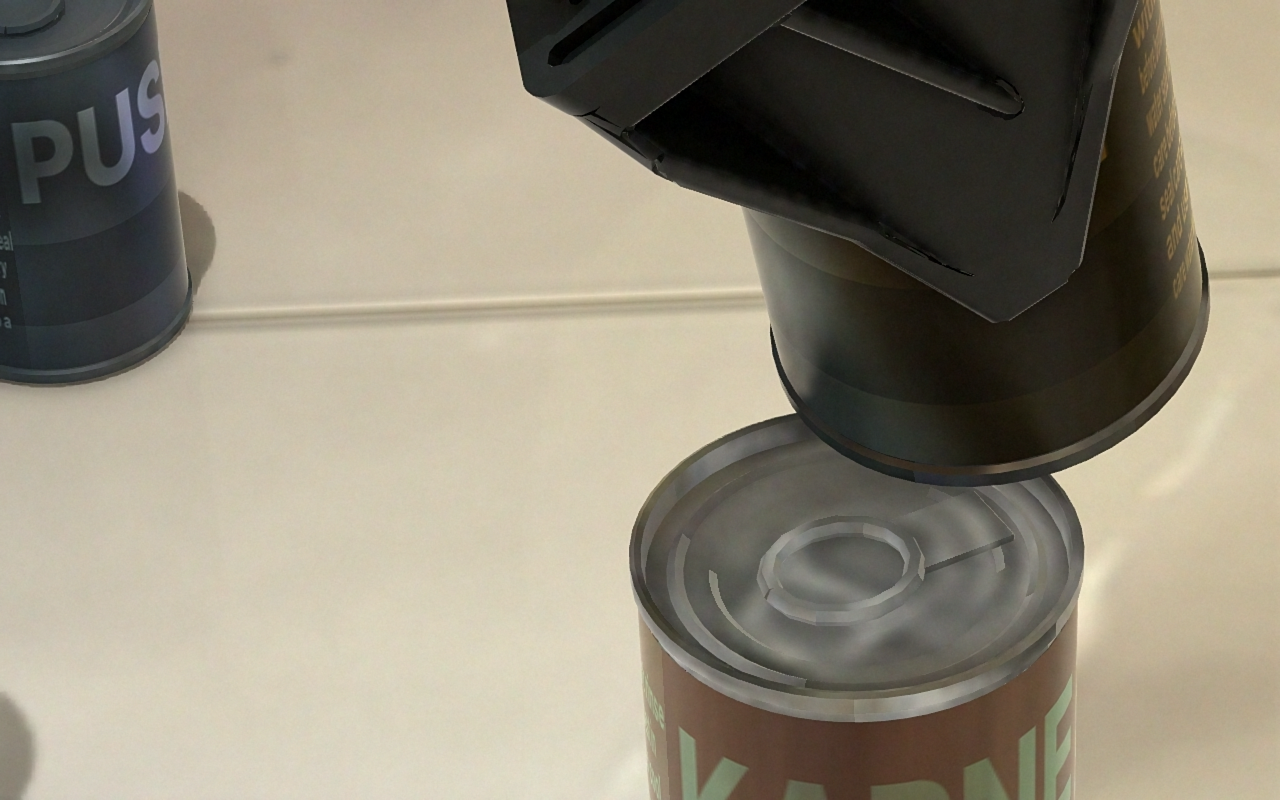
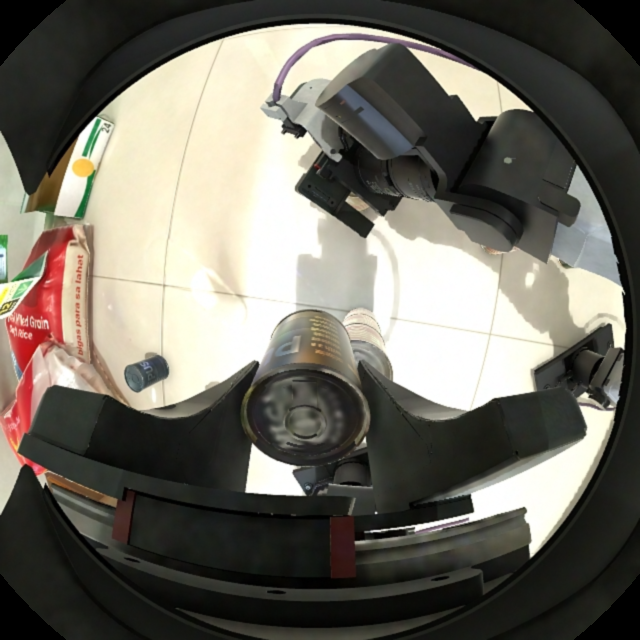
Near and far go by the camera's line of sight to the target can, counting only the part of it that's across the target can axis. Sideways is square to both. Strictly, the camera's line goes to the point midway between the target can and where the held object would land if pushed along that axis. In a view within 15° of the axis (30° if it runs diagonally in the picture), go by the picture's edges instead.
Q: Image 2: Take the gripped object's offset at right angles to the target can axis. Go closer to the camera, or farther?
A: Farther.
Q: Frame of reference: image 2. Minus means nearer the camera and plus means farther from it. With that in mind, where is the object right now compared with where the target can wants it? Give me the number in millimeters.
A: -10.5 mm
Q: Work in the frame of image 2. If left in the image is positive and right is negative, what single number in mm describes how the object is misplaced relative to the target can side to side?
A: +35.3 mm
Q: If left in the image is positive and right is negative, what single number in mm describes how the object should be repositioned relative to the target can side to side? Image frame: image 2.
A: -35.3 mm
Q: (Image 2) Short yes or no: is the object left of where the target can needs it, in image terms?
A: Yes
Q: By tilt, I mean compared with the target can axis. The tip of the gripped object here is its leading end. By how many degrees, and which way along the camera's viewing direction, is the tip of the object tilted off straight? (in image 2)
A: 6.3° toward the camera
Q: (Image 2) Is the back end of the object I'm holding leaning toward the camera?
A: No.
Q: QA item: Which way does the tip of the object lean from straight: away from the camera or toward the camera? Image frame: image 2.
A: The tip leans 6.3° toward the camera.
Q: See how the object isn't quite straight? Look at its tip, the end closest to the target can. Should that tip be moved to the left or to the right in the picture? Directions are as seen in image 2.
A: Right
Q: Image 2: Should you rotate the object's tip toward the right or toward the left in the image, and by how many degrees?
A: Toward the right, 12.3°
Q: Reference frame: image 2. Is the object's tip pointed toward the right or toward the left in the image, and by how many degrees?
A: Toward the left, 12.3°
